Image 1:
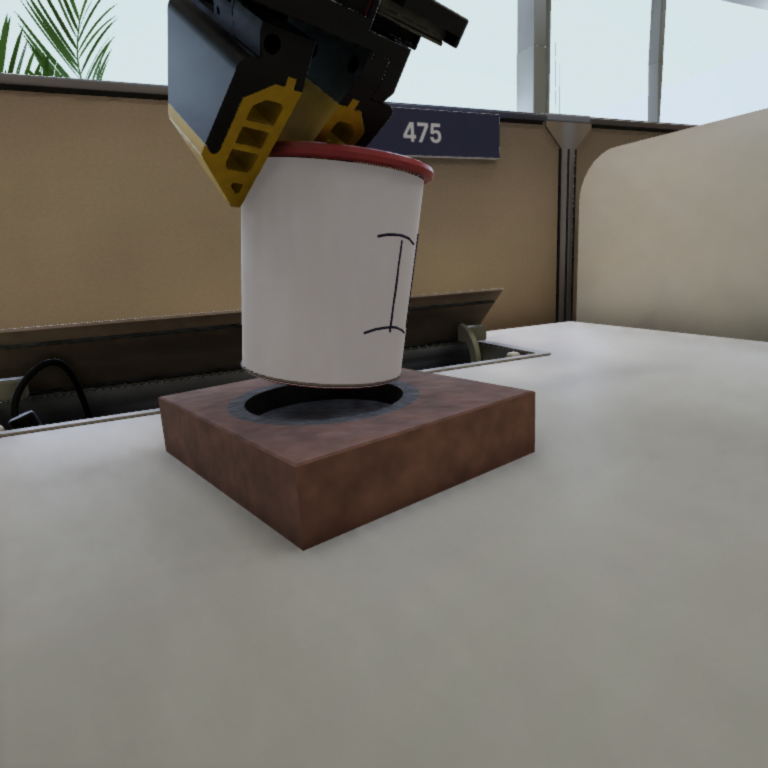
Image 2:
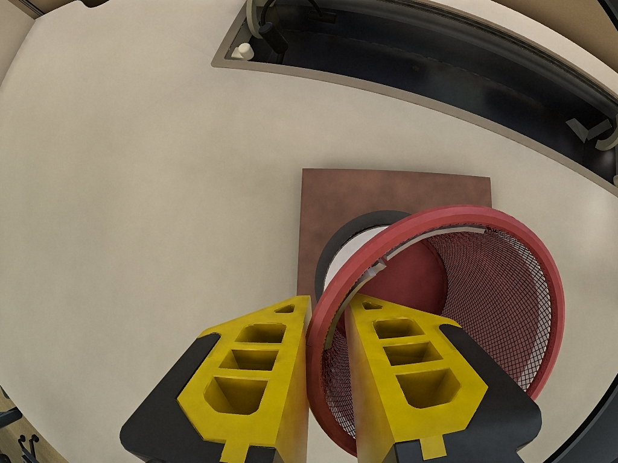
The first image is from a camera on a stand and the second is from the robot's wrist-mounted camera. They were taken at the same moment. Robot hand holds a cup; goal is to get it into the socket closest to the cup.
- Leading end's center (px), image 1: (322, 369)
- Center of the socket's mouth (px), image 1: (324, 396)
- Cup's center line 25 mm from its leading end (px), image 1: (325, 320)
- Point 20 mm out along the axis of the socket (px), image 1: (321, 358)
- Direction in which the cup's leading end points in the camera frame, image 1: [-0.08, 0.97, 0.24]
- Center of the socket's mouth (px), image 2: (388, 283)
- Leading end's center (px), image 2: (388, 291)
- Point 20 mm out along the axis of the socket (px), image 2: (392, 287)
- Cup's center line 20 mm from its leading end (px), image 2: (396, 299)
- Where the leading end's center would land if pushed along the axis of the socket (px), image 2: (385, 288)
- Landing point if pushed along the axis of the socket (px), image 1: (324, 398)
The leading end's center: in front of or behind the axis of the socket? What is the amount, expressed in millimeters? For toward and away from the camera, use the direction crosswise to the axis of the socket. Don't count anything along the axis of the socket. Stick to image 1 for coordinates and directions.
3 mm in front
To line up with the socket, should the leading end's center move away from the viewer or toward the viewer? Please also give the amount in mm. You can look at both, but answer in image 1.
3 mm away
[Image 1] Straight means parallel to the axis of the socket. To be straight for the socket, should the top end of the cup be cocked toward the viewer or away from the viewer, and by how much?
Away from the viewer, 2°
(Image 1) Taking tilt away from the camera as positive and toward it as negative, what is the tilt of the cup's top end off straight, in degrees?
-2°
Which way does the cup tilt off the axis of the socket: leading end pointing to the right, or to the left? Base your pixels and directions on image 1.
Left
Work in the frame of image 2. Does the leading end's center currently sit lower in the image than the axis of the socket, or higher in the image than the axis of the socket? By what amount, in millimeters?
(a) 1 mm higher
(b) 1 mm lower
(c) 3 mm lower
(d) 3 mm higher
c
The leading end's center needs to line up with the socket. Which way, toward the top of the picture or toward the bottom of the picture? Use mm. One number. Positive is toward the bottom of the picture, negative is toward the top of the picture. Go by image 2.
-3
